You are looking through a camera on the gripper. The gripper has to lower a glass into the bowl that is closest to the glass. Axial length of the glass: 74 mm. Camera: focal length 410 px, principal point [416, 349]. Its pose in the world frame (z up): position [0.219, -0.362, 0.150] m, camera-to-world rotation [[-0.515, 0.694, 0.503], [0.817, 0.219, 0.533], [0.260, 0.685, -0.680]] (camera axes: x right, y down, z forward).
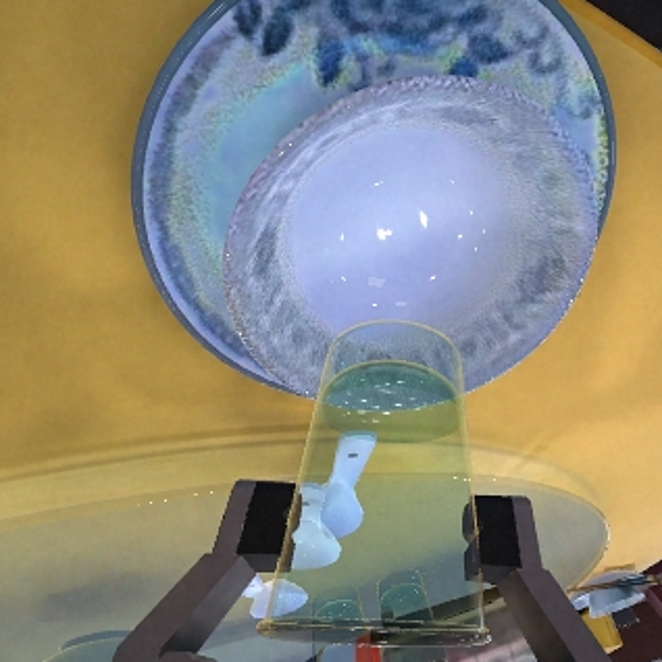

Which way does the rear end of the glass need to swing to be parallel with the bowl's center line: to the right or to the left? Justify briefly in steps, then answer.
Leading end at [395, 354]
50 mm back along its center line: [383, 523]
If it were straight, that would be at [443, 502]
The difference has a component of 68.4 px to the left
At about 4.1 px/mm, that's 68.4 / 4.1 = 16.7 mm
Its rear end leans asin(16.7 / 50) = 20° that way, so its leading end points to the right
=> right
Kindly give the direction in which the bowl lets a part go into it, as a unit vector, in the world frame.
[0.00, 0.00, -1.00]
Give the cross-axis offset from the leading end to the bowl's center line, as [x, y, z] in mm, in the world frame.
[-19.9, 1.9, 0.0]
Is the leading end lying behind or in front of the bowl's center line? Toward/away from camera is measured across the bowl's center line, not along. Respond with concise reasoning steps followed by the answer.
Leading end at [395, 354], bowl at [427, 295]
Gap along the axis ≈ 7.1 mm
Pushed straight in, it lands at [390, 339]
Its miss has a component of 28.0 px away from the viewer
Scale that way ≈ 2.32 px/mm
Offset = 28.0 / 2.32 = 12.1 mm
=> behind
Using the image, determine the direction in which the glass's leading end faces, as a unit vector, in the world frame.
[-0.34, 0.12, -0.93]
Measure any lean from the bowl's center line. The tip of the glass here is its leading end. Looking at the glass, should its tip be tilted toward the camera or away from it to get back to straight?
away
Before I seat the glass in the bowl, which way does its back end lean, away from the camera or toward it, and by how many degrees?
Away from the camera, by 9 degrees.
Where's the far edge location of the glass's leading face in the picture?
[412, 382]
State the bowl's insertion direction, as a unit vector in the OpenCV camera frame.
[-0.26, -0.69, 0.68]
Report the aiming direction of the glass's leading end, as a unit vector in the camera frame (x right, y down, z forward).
[0.03, -0.85, 0.53]
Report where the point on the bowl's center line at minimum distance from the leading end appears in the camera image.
[433, 309]
